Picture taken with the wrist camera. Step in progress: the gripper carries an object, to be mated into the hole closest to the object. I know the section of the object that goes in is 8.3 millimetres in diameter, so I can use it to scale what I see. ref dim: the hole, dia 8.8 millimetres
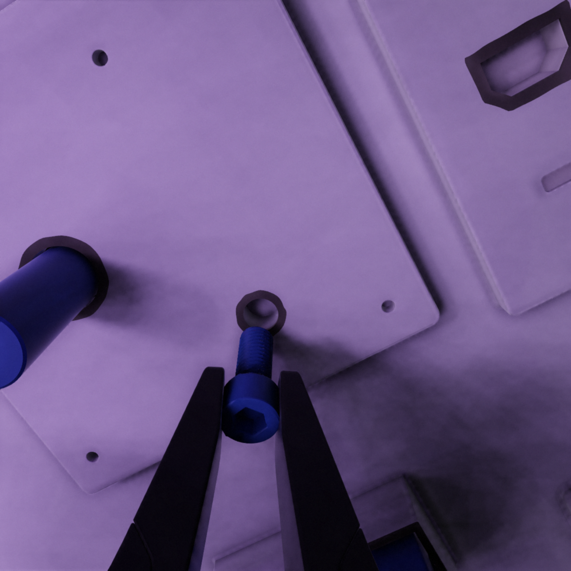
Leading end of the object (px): (256, 338)
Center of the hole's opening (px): (260, 314)
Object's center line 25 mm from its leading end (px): (250, 408)
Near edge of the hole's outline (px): (262, 298)
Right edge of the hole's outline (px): (278, 316)
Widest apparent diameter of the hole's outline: 35 px
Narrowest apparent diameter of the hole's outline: 32 px
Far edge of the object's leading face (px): (255, 351)
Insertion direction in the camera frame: [-0.01, -0.33, 0.95]
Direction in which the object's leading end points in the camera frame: [0.01, -0.50, 0.87]
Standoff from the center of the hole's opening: 4 mm
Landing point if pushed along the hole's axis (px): (257, 331)
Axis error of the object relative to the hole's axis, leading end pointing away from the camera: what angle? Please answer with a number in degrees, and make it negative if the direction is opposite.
-11
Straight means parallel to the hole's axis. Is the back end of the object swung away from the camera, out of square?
Yes
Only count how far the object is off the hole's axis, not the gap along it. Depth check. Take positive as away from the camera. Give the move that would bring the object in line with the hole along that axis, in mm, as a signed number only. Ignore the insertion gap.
-5
